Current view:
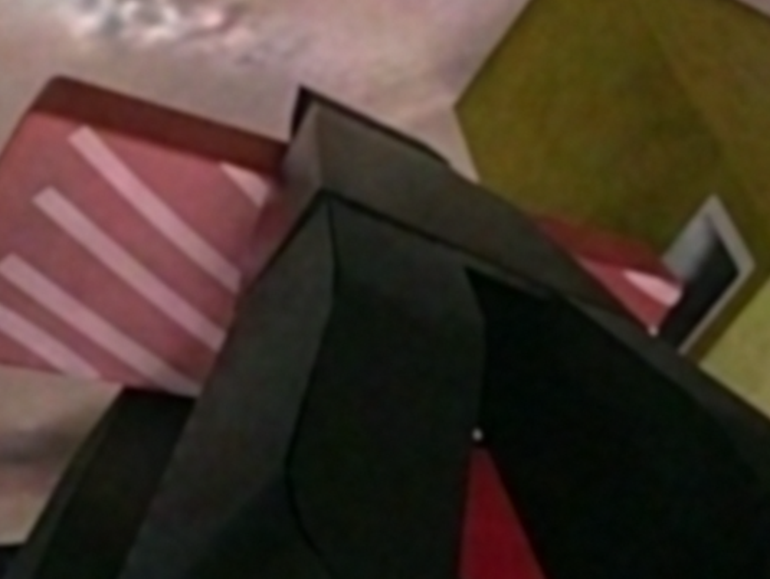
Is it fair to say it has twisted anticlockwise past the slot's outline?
Yes
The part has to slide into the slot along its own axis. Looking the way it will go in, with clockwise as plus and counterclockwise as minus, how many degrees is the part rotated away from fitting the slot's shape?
-9°
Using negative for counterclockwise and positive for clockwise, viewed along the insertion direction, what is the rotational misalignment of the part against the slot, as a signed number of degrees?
-9°
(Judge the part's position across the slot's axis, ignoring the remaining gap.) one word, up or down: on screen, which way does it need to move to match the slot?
up
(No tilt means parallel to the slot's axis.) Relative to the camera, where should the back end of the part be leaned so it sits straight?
Away from the camera
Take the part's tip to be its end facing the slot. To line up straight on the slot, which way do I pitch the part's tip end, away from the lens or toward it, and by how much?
Toward the lens, 8°
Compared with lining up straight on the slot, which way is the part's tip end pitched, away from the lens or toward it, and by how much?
Away from the lens, 8°
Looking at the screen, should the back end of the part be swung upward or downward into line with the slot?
upward
